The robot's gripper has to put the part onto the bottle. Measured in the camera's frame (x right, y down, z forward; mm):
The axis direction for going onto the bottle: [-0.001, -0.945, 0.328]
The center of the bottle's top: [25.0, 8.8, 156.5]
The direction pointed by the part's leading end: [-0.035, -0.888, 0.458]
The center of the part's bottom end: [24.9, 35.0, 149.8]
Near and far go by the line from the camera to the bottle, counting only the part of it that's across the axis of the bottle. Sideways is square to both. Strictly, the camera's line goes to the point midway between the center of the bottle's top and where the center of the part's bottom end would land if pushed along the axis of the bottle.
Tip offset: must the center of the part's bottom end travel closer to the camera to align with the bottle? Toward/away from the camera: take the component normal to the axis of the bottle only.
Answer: Yes
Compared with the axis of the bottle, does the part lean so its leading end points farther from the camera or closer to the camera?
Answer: Farther
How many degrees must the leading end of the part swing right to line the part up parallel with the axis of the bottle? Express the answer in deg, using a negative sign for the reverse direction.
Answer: 3
